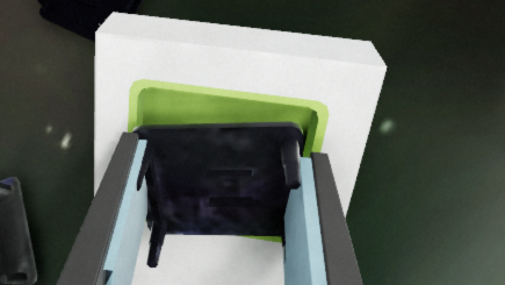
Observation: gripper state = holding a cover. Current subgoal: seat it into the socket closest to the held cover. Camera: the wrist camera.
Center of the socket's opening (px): (218, 166)
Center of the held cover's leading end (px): (219, 179)
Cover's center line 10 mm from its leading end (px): (217, 206)
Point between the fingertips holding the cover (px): (218, 185)
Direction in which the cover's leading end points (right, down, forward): [0.11, -0.54, 0.84]
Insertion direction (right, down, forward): [0.13, -0.41, 0.90]
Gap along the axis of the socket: 5 mm
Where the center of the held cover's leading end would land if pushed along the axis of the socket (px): (220, 168)
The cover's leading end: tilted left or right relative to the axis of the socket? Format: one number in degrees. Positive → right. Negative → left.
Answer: -1
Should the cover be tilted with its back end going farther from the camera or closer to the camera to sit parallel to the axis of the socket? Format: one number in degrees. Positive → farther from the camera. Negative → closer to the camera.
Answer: -8
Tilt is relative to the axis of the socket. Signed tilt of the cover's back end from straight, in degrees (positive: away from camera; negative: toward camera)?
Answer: +8°
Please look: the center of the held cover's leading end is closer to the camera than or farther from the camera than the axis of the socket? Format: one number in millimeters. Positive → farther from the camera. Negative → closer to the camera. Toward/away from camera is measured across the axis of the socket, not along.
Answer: 1
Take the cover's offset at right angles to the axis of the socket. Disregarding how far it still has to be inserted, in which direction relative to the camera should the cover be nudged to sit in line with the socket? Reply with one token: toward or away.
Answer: toward
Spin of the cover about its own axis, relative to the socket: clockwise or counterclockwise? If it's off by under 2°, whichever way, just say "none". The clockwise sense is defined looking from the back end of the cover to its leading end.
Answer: Counterclockwise
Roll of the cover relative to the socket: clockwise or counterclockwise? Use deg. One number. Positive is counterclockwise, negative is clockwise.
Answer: 10
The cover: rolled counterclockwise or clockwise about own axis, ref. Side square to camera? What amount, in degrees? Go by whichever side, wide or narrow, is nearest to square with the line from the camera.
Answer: 7° counterclockwise
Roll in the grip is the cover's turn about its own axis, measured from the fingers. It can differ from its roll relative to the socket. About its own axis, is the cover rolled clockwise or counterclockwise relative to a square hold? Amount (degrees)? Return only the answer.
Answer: 9° counterclockwise
